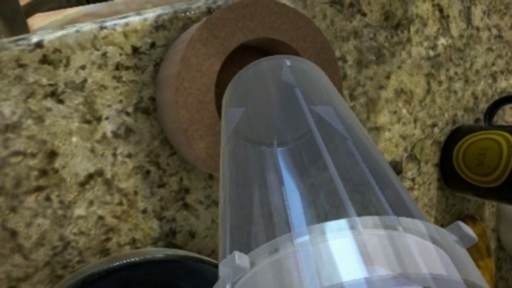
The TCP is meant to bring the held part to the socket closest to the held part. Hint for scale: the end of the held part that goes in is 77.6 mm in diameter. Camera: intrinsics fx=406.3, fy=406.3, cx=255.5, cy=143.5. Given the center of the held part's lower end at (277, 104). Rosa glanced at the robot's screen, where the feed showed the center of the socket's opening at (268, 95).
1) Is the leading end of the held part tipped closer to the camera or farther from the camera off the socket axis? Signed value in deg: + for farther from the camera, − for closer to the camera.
+19

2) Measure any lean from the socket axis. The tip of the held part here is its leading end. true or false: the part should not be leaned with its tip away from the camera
true

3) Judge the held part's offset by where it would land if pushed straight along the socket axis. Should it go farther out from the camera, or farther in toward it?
Farther out from the camera, 6.7 mm.

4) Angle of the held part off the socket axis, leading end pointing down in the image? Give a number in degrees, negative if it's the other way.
-33

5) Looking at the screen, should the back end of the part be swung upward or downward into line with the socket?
upward

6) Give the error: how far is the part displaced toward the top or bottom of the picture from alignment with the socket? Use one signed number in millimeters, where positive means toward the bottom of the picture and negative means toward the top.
+6.4 mm

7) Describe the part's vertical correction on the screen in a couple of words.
Move it up
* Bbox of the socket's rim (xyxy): [214, 37, 315, 151]
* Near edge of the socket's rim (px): (214, 97)
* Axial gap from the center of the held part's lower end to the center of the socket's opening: 25.1 mm
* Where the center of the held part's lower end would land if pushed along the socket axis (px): (260, 104)
